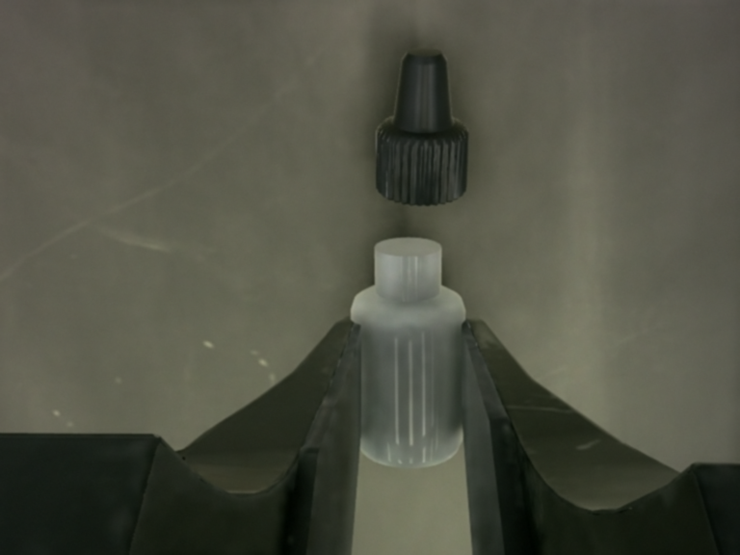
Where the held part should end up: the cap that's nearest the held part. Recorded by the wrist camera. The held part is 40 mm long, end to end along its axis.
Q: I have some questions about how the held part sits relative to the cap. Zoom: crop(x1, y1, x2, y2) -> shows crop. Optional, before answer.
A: crop(200, 110, 560, 470)
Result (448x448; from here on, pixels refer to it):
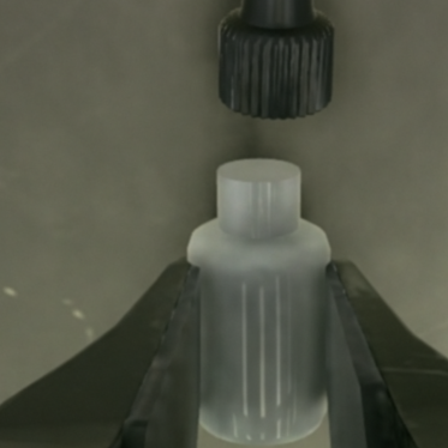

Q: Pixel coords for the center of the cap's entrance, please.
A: [274, 98]

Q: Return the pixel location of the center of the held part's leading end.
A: [258, 170]

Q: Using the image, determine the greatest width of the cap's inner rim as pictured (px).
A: 91 px

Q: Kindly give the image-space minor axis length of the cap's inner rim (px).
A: 38 px

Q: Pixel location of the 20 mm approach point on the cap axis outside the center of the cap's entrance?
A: [270, 220]

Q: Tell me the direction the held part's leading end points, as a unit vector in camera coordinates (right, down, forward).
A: [-0.01, -0.95, -0.32]

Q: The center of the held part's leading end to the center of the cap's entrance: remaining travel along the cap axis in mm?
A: 10.0 mm

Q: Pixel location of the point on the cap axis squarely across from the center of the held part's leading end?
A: [272, 160]

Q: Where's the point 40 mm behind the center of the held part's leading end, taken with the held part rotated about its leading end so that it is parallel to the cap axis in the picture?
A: [253, 385]

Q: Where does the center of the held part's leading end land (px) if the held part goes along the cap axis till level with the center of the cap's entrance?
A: [260, 106]

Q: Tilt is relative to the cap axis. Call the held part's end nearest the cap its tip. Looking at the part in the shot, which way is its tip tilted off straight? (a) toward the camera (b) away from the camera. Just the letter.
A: b

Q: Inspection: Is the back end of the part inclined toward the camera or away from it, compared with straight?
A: The back end is inclined 12° toward the camera.

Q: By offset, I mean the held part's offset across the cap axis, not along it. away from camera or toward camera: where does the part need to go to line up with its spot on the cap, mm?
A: away from camera, 2.9 mm

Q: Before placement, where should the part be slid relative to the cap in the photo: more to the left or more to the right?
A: It should be slid more to the right.

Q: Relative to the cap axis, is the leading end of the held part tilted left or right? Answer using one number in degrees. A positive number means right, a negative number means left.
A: -1

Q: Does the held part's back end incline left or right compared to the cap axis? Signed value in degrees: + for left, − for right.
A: -1
